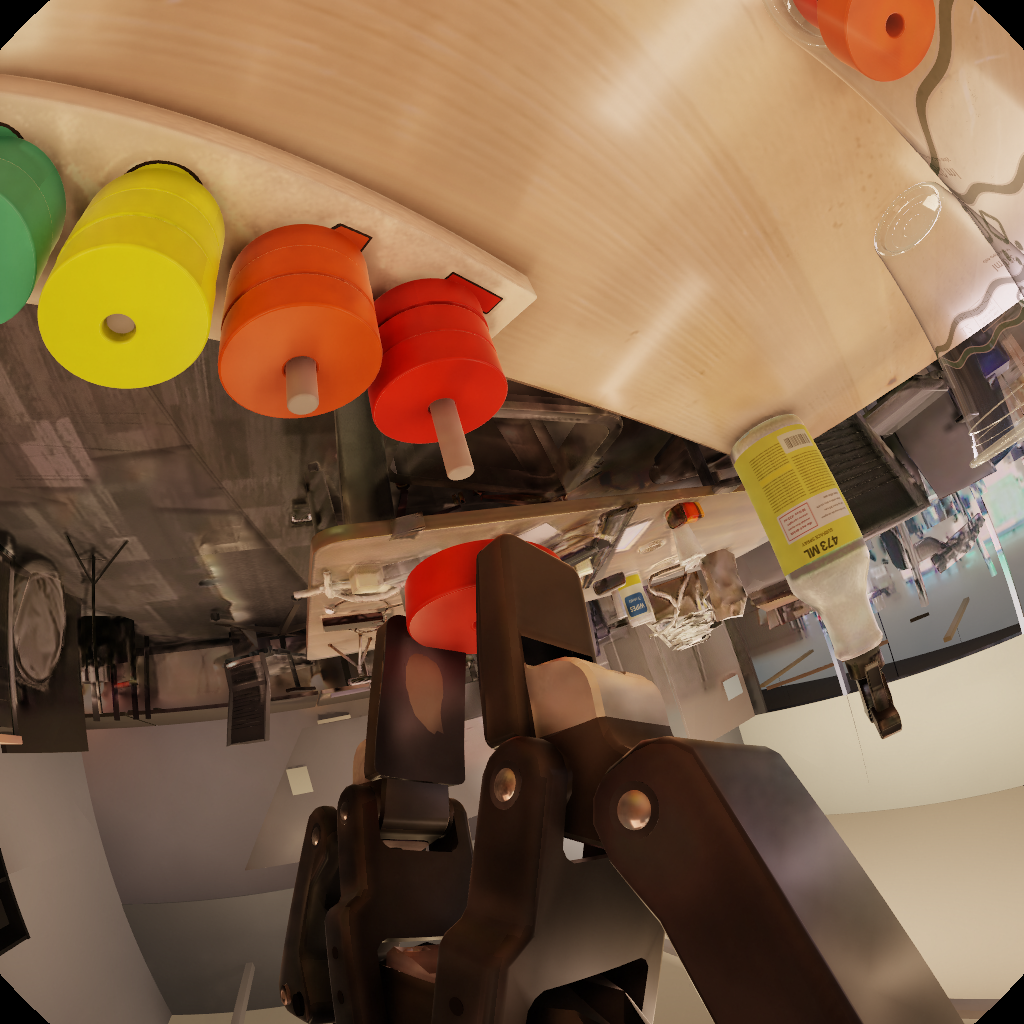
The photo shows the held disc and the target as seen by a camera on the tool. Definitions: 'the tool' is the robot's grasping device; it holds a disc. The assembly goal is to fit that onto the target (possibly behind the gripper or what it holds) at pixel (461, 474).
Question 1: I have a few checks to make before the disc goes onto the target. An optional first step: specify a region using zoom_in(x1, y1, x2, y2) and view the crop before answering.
zoom_in(370, 430, 630, 690)
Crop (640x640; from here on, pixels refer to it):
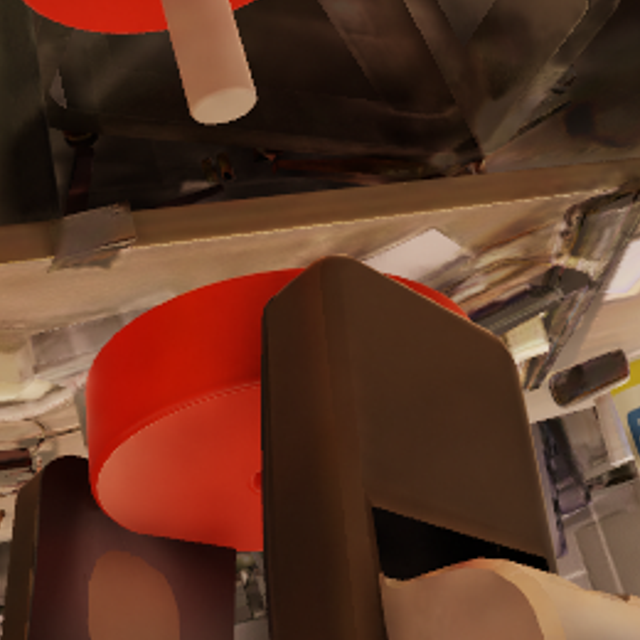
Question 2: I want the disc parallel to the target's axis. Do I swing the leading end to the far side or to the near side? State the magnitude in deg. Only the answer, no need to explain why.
Near side, 16°
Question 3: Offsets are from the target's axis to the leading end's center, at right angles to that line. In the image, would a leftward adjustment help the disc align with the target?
No
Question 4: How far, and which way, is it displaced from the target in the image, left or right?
1.8 mm left
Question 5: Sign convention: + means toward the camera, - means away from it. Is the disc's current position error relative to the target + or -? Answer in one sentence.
The error is -.
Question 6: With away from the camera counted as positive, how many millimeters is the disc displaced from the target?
2.0 mm
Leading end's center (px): [283, 378]
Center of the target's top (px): [225, 108]
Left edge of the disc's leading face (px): [92, 411]
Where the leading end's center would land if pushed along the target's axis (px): [210, 122]
